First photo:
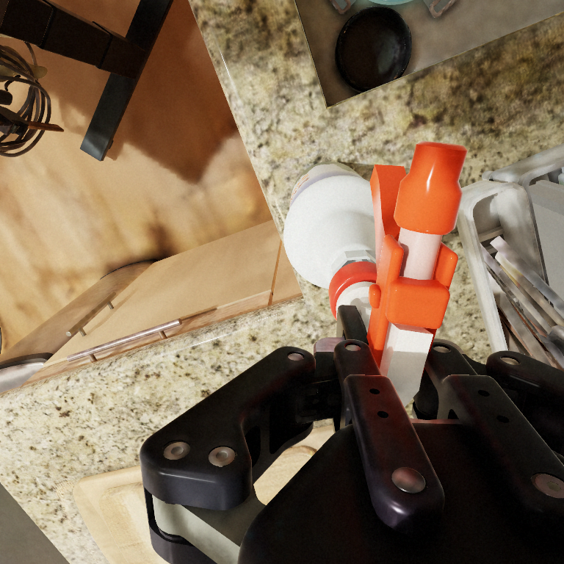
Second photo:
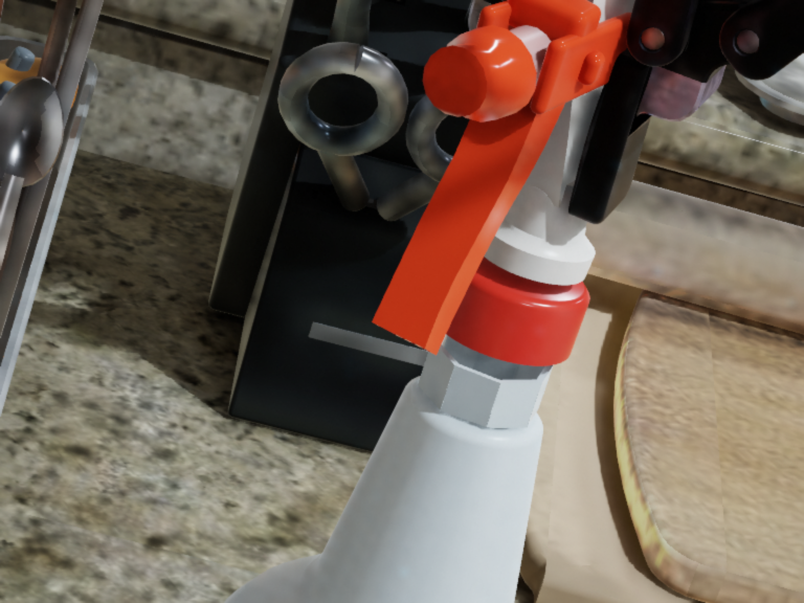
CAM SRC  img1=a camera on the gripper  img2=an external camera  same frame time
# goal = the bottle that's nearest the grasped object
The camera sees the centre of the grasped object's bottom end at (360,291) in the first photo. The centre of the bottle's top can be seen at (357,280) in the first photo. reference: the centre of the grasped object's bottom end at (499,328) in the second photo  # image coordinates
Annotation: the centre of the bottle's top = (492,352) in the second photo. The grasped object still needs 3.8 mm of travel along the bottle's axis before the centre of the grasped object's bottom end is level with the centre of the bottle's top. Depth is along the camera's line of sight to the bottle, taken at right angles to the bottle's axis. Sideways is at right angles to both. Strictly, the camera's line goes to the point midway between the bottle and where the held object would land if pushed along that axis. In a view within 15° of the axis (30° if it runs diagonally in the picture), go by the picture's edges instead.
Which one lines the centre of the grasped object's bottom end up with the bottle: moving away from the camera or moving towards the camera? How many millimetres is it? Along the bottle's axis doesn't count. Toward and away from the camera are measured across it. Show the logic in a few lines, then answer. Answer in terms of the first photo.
The first photo: leading end at (360,291), bottle at (357,280)
The second photo: leading end at (499,328), bottle at (492,352)
Let g be the gap along the axis, d the offset away from the first photo's camera, and s the offset to the right in the first photo
s ≈ -0.5 mm
In the first photo it looks 5.7 mm out along the axis: 0.39 g + 0.92 d = 5.7
In the second photo it looks 5.4 mm out along the axis: 0.9 g + 0.42 d - 0.07 s = 5.4
Solving: g = 3.8 mm, d = 4.6 mm
Answer: 4.6 mm towards

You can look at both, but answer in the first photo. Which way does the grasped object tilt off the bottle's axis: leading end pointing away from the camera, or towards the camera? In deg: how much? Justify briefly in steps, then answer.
If it were straight, the grasped object would be seen about 25° from end-on
It's seen about 27° from end-on
Its back end leans 27 - 25 = 2° away from the camera, so its leading end points towards the camera
Answer: 2° towards

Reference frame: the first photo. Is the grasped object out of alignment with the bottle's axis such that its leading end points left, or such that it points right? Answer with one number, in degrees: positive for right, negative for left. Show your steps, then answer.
Leading end at (360,291)
50 mm back along its center line: (377,345)
If it were straight, that would be at (378,340)
The difference has a component of 2.7 px left
At about 2.55 px/mm, that's 2.7 / 2.55 = 1.1 mm
Its back end leans asin(1.1 / 50) = 1° that way, so its leading end points right
Answer: 1

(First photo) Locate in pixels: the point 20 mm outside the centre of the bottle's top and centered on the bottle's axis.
(363,295)

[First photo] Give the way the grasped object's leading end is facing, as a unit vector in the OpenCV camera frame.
[0.05, -0.41, 0.91]

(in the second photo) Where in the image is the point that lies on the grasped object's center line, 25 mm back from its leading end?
(534,227)

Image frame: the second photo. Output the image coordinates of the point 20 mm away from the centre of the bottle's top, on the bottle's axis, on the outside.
(519,272)

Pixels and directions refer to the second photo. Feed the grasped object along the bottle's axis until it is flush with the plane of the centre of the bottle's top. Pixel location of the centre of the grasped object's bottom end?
(494,343)

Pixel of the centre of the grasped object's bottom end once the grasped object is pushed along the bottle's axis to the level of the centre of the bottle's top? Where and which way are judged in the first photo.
(359,288)

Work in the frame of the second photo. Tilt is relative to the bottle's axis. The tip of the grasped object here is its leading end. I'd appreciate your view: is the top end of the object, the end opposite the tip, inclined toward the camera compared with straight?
No

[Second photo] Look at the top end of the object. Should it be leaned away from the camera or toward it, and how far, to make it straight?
Toward the camera, 2 degrees
